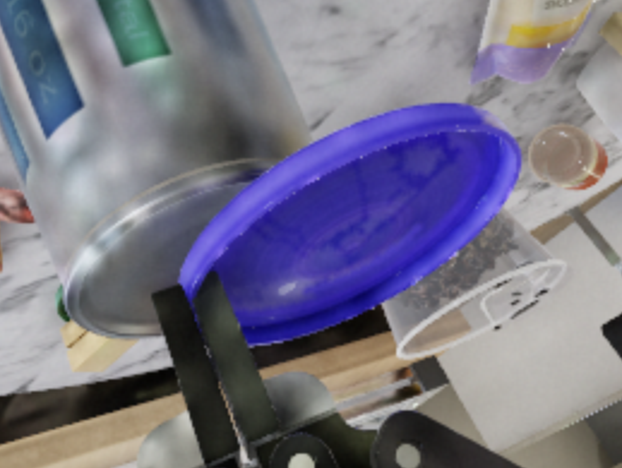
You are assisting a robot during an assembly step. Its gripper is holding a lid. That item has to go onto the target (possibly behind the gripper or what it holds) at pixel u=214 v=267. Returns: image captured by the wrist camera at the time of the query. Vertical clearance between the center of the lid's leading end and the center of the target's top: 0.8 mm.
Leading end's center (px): (346, 233)
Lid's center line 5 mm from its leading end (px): (355, 249)
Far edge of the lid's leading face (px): (359, 291)
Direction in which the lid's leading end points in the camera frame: [-0.39, -0.78, 0.49]
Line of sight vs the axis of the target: 63.5 deg
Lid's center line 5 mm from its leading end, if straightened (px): (355, 249)
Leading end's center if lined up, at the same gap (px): (216, 270)
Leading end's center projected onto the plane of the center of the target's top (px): (344, 230)
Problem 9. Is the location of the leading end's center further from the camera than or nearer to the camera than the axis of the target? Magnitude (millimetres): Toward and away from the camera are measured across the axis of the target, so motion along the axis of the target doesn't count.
Further, 13.3 mm
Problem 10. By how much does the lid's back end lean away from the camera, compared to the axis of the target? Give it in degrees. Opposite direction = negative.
-0.3
